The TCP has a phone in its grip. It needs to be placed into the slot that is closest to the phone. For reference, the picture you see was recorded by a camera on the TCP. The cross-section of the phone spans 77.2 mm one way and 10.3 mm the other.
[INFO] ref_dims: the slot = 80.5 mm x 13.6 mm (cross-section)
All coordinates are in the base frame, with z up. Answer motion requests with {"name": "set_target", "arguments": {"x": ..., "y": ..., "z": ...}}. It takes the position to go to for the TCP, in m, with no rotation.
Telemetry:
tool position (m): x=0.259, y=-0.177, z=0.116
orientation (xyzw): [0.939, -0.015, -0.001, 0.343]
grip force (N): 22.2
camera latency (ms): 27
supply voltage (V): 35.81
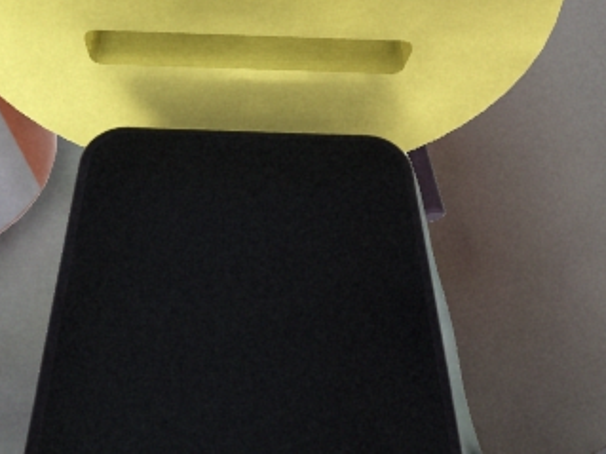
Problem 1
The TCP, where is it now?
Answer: x=0.259, y=-0.177, z=0.116
